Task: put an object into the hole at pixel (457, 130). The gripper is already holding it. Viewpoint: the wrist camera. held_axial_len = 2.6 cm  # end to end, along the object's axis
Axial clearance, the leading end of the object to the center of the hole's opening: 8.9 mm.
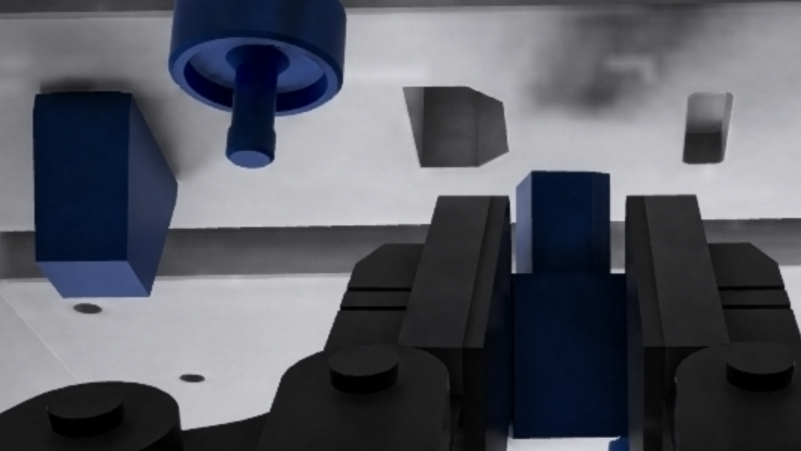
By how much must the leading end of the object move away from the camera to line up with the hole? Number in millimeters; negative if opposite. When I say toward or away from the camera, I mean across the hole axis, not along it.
+6.3
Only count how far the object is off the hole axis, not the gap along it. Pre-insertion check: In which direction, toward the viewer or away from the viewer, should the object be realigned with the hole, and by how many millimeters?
Away from the viewer, 6.3 mm
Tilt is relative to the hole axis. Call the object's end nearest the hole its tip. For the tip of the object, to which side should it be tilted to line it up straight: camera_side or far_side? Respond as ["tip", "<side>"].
["tip", "far_side"]
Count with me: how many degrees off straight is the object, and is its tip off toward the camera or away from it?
19.9 degrees, toward the camera.
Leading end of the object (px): (562, 179)
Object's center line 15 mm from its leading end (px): (563, 326)
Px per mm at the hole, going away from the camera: 4.3
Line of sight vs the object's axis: 83.9 degrees
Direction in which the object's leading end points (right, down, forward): [-0.01, -1.00, 0.08]
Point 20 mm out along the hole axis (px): (453, 302)
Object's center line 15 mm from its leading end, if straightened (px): (563, 316)
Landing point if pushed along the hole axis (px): (561, 103)
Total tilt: 19.9 degrees
